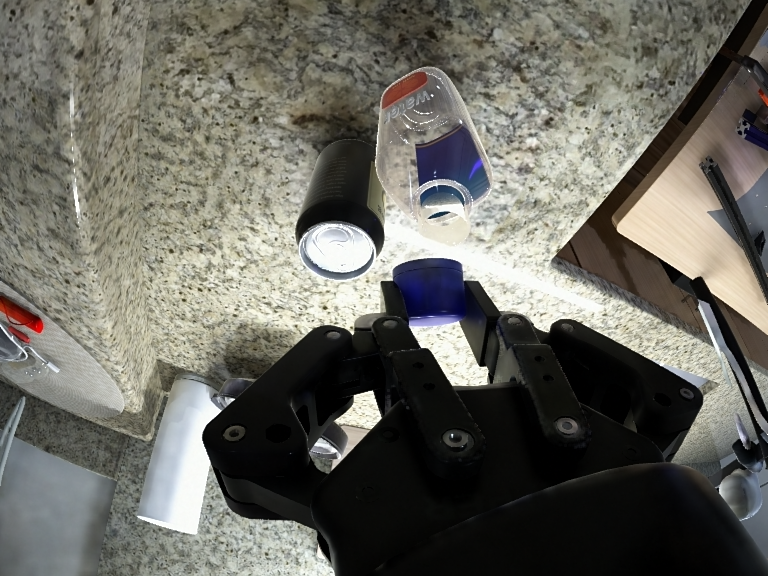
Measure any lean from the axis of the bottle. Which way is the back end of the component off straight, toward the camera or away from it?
Away from the camera, by 29°.
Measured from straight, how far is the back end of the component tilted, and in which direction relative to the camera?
29°, away from the camera
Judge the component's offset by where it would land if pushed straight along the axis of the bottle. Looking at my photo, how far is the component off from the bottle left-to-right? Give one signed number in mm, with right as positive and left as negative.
-10.0 mm
